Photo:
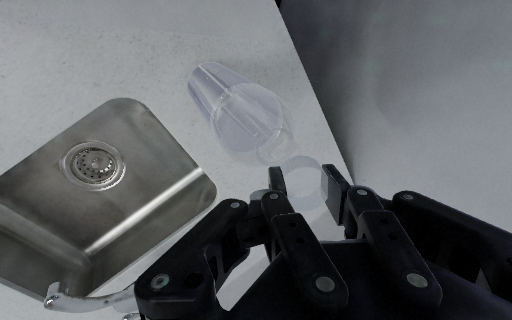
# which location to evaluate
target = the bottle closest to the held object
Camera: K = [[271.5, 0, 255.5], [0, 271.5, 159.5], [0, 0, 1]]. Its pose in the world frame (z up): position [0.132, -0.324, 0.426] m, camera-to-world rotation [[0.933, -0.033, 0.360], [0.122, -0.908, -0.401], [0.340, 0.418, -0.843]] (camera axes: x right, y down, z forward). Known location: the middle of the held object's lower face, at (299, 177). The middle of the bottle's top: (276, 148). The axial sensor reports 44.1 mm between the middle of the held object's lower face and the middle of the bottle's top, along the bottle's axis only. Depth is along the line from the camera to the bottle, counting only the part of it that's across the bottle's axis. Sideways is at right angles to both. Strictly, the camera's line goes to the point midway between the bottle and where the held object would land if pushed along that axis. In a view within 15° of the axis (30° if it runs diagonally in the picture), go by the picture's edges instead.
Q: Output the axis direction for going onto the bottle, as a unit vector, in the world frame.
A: [0.00, 0.00, -1.00]

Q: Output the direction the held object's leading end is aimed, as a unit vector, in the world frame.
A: [0.32, -0.03, -0.95]

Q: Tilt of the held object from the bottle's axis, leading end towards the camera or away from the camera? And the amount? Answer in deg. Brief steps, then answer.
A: Leading end at (299, 177)
10 mm back along its center line: (302, 184)
If it were straight, that would be at (307, 184)
The difference has a component of 3.3 px towards the camera
At about 1.23 px/mm, that's 3.3 / 1.23 = 2.7 mm
Its rear end leans asin(2.7 / 10) = 16° that way, so its leading end points away from the camera
Answer: 16 deg away
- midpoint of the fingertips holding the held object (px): (299, 177)
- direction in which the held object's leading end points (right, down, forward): [-0.02, -0.38, 0.93]
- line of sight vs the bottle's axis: 34 deg
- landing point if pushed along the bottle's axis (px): (272, 150)
